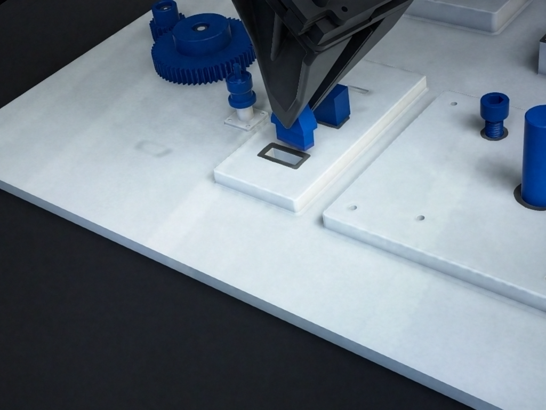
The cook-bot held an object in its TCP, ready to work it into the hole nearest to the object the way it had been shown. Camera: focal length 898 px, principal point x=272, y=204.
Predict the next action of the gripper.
Swing the object's tail end 3.1° to the left and 3.2° nearer to the camera, pivoting on its leading end. Twist it 7.1° anticlockwise, as seen from its tail end. Shift the object 6.7 mm to the left and 1.9 mm nearer to the camera. Then guide it straight in.
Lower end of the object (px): x=295, y=142
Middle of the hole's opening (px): x=283, y=155
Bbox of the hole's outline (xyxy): [262, 145, 304, 165]
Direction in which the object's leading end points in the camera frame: [0.09, 0.81, 0.58]
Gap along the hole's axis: 5.3 mm
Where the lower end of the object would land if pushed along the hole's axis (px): x=296, y=151
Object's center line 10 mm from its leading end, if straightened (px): x=292, y=124
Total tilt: 4.5°
